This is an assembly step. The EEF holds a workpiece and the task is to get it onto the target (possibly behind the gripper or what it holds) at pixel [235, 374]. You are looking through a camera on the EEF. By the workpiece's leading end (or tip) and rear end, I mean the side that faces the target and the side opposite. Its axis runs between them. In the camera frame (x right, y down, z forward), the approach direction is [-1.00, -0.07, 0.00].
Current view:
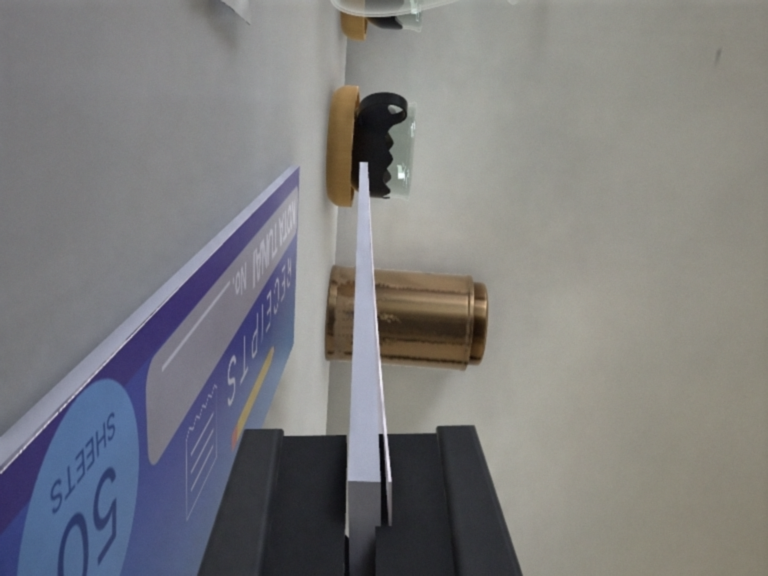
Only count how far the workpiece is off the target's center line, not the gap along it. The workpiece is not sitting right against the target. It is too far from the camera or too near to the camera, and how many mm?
Too near to the camera, by 5.8 mm.
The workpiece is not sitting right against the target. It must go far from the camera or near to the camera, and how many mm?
Far from the camera, by 5.8 mm.
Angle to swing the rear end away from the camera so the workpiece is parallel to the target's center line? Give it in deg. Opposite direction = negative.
-1
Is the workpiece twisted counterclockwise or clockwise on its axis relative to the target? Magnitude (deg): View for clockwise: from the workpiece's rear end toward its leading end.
1 degree clockwise
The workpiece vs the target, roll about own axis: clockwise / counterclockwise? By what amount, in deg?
1 degree clockwise
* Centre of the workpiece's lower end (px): [359, 365]
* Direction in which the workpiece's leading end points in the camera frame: [-1.00, 0.01, -0.03]
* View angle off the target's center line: 79 degrees
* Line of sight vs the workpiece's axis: 89 degrees
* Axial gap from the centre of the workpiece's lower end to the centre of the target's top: 0.0389 m
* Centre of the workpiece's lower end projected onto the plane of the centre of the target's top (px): [233, 356]
